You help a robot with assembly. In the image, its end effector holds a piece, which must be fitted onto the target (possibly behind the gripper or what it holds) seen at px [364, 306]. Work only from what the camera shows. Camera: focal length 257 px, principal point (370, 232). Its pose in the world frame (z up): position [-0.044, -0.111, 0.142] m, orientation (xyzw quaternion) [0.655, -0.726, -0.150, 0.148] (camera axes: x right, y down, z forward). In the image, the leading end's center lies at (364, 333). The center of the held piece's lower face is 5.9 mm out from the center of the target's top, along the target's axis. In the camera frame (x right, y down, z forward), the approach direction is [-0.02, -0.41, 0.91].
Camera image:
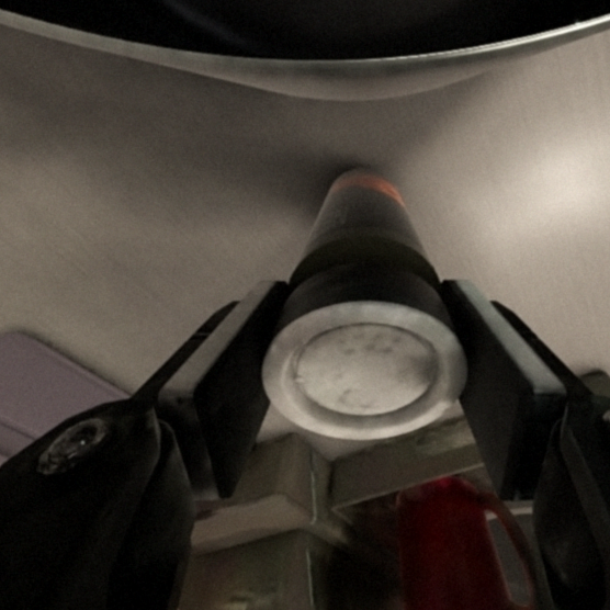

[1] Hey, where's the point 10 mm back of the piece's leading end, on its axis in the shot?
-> (365, 371)
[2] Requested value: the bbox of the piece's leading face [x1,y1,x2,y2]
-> [279, 262, 447, 386]
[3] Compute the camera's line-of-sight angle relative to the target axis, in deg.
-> 40
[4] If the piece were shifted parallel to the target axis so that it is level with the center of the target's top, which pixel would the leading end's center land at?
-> (364, 316)
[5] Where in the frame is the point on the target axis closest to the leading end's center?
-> (364, 323)
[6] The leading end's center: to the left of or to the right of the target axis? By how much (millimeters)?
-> 0.0 mm
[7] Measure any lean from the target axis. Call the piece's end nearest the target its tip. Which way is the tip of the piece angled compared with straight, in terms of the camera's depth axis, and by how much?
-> Toward the camera, 2°
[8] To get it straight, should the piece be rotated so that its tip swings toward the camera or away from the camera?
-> Away from the camera
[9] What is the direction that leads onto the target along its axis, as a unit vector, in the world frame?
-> [0.00, 0.00, -1.00]
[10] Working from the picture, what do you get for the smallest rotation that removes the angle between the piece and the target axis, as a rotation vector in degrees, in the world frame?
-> [-1, 2, 0]
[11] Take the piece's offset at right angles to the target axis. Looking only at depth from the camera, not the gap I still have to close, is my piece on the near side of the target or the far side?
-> It's on the far side.
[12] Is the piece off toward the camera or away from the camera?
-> away from the camera
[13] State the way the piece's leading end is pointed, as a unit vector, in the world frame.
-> [0.03, 0.01, -1.00]
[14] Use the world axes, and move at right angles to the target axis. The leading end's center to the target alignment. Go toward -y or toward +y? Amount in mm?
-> 0.4 mm -y
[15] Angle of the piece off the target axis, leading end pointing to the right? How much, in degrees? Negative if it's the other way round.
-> -1
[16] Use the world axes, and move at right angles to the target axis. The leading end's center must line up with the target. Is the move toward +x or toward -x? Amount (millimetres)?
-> 3.2 mm +x
